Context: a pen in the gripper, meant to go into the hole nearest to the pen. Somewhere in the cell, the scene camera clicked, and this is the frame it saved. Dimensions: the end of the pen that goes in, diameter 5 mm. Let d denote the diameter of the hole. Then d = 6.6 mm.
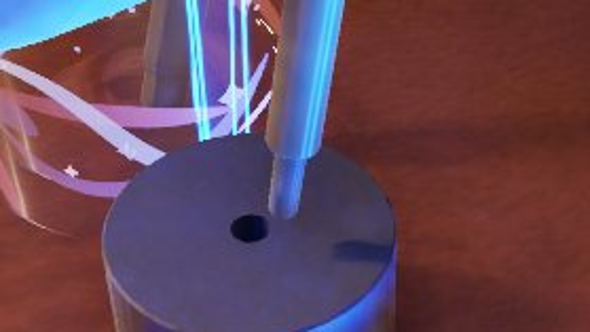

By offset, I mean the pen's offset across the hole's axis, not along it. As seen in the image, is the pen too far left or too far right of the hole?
Too far right

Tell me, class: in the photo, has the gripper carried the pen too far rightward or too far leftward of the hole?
It has carried it too far rightward.

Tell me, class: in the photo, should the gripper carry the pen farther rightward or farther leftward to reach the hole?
It should carry it farther leftward.

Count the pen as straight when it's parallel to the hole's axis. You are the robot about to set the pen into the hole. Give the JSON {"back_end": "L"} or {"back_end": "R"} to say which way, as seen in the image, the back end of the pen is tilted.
{"back_end": "R"}

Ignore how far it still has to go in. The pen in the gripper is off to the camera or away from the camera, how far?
To the camera, 3.5 mm.

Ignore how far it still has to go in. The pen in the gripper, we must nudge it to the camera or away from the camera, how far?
Away from the camera, 3.5 mm.

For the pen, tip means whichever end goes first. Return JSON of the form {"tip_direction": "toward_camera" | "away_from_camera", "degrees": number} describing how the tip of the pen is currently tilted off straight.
{"tip_direction": "toward_camera", "degrees": 3}

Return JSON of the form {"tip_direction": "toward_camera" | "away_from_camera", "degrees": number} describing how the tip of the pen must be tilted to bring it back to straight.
{"tip_direction": "away_from_camera", "degrees": 3}

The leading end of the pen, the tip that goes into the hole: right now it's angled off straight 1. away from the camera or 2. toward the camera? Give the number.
2
